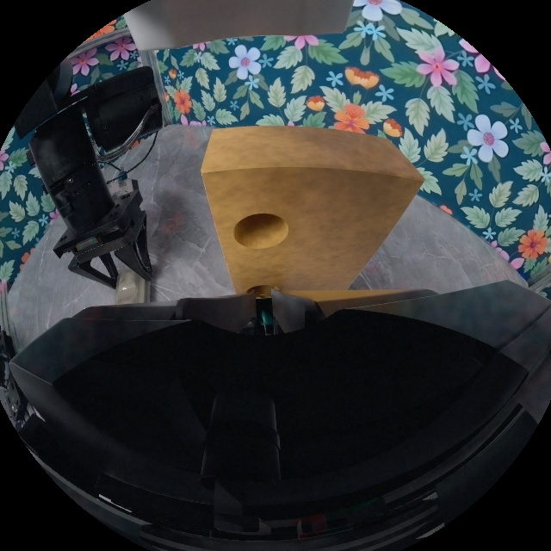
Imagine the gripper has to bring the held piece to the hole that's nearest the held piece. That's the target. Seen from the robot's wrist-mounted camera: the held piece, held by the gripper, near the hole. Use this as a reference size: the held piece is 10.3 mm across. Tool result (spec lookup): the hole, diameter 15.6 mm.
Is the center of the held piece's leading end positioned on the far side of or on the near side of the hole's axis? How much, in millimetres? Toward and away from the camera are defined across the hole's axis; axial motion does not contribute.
0.6 mm to the near side
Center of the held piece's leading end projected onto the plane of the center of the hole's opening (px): (263, 291)
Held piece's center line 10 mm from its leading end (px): (265, 316)
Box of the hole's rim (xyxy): [245, 285, 279, 298]
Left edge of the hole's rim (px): (245, 293)

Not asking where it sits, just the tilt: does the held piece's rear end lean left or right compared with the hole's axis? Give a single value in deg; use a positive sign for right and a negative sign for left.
-1
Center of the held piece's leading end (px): (263, 294)

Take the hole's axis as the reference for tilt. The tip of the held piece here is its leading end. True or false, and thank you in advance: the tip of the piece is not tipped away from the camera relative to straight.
True
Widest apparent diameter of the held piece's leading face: 22 px
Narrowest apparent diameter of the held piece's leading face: 2 px
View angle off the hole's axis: 67°
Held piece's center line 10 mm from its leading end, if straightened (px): (265, 315)
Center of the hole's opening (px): (262, 292)
